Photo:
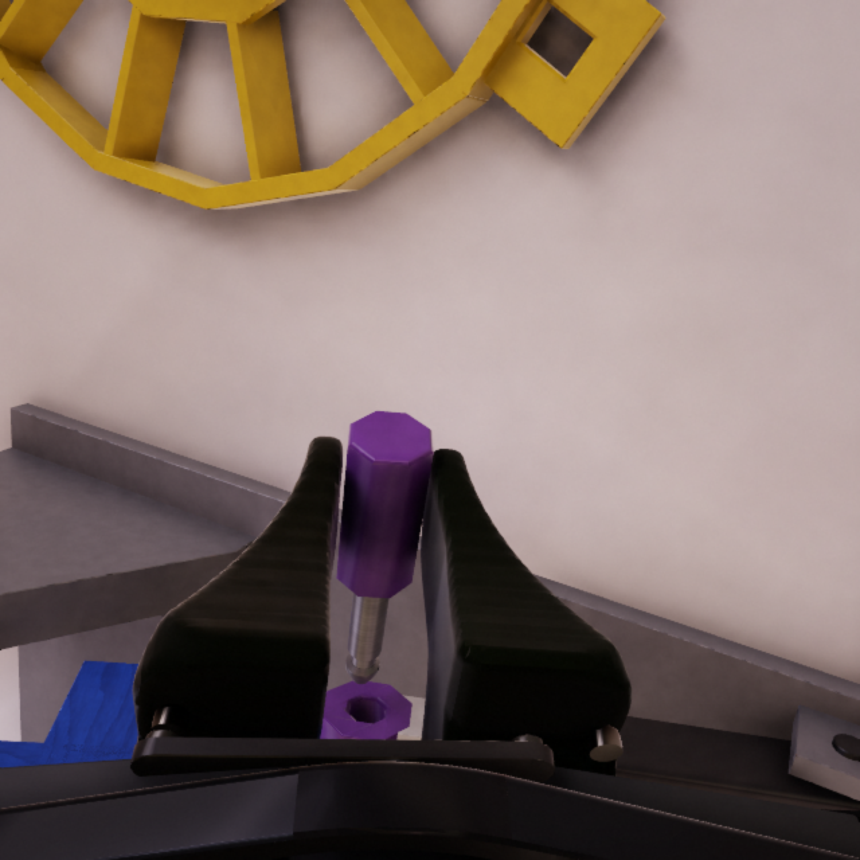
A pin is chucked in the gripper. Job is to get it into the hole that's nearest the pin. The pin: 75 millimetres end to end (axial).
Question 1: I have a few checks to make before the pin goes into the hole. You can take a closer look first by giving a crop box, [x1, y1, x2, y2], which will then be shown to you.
[270, 570, 460, 760]
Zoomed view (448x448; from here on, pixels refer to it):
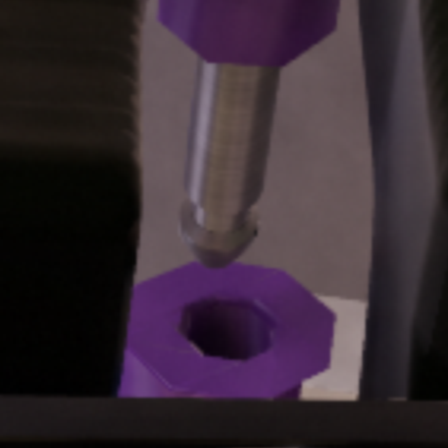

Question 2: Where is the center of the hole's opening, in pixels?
(230, 327)

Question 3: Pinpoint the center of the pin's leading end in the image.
(214, 253)

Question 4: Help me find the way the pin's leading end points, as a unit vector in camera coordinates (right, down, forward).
[-0.13, 0.78, 0.61]

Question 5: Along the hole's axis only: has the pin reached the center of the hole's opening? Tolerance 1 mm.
No

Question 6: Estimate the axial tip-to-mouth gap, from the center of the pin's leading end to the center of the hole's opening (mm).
8.3 mm

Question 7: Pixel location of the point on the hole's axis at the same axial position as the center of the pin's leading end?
(238, 259)

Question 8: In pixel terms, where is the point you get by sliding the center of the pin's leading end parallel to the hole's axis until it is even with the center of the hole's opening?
(206, 321)

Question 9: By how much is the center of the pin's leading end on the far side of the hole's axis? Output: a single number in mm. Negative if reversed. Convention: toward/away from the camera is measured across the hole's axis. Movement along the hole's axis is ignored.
0.7

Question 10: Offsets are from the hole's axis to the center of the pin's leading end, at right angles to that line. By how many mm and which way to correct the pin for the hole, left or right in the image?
2.5 mm right

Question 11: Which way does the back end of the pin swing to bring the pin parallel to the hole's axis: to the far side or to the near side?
Far side

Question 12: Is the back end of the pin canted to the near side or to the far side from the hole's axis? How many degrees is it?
Near side, 19°

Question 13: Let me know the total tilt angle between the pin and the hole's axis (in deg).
19°
